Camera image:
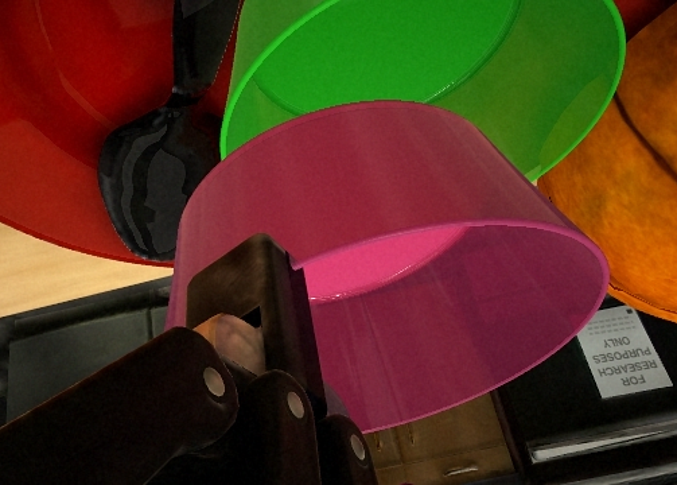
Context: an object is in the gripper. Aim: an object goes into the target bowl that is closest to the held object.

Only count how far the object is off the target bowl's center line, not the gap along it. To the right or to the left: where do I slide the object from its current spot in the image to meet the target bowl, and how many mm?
To the right, 31 mm
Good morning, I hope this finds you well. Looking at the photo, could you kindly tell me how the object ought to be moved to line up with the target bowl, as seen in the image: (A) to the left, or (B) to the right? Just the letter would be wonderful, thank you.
B
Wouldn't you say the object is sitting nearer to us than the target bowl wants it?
No
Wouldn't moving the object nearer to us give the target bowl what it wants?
Yes
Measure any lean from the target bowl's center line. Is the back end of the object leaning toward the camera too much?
Yes
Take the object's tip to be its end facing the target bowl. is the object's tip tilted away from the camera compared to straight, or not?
yes
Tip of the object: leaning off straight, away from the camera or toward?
Away
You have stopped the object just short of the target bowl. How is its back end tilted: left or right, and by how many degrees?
Right, 3°
